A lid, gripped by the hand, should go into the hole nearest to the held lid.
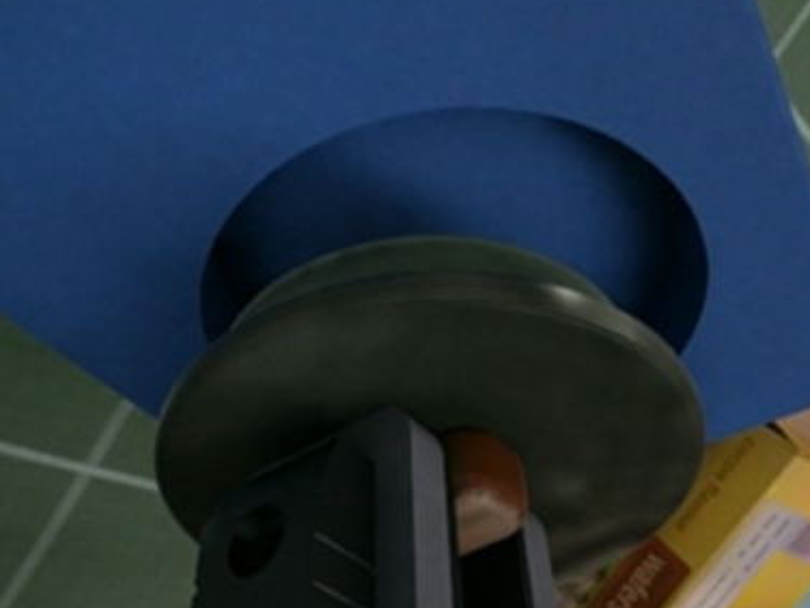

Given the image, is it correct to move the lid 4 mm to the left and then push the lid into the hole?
No. That move goes the wrong way. Move the lid 4 mm to the right. Then push it straight in.
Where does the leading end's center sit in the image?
(425, 391)
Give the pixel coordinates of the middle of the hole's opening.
(454, 325)
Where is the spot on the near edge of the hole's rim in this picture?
(440, 108)
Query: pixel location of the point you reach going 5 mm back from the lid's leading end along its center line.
(427, 424)
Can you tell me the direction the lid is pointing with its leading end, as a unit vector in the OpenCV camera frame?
[-0.04, -0.77, 0.64]
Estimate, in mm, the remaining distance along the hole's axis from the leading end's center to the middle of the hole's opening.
10 mm
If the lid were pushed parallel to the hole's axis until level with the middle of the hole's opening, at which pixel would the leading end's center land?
(421, 328)
